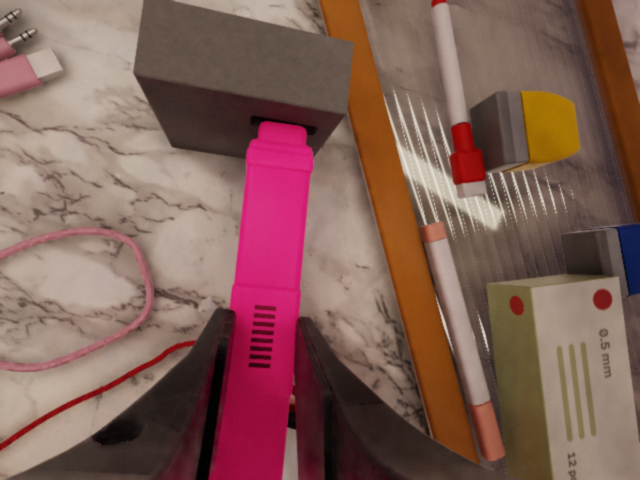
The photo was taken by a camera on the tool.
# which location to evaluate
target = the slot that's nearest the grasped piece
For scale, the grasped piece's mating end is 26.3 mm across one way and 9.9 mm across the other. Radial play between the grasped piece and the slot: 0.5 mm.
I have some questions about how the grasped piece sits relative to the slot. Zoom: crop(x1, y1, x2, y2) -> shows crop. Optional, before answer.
crop(160, 90, 460, 390)
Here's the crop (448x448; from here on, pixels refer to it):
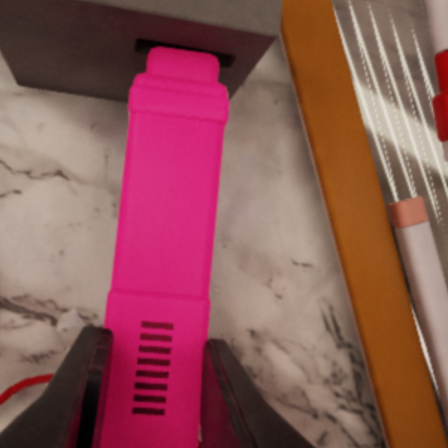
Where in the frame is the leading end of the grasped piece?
(184, 51)
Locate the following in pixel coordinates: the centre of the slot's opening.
(185, 53)
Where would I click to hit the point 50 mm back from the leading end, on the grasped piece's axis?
(166, 234)
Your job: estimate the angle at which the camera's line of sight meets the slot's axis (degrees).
70°
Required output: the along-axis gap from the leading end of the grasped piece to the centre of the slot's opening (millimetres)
0.1 mm
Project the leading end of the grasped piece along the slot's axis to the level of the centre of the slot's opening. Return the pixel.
(184, 51)
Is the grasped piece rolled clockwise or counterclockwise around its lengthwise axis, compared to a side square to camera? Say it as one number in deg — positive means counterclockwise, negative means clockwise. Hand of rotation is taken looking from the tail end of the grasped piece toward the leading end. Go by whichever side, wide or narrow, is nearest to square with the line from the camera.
-1
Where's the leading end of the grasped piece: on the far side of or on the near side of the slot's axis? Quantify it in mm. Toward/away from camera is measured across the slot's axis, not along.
near side, 1.8 mm
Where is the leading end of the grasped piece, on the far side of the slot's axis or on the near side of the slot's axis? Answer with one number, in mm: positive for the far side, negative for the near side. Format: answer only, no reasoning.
-1.8
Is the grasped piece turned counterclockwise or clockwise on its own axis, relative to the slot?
counterclockwise
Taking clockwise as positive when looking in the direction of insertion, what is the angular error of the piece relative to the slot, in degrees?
-4°
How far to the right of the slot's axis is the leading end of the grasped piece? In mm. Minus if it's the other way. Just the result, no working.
-0.2
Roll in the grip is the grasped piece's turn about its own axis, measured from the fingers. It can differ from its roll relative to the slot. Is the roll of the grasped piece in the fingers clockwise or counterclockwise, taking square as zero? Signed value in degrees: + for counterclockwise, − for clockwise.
+1
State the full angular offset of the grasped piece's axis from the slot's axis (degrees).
1°
